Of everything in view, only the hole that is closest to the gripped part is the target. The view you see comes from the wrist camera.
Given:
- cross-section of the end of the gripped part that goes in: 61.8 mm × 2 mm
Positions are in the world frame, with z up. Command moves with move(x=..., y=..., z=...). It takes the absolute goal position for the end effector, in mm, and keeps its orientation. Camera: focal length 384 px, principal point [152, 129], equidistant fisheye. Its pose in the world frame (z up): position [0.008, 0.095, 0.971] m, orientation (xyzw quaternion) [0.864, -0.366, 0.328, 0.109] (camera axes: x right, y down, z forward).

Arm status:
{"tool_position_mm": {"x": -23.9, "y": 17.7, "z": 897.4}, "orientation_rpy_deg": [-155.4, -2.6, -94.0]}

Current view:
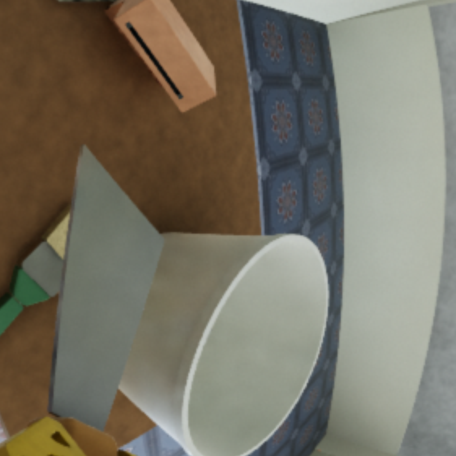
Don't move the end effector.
move(x=-23.9, y=17.7, z=897.4)
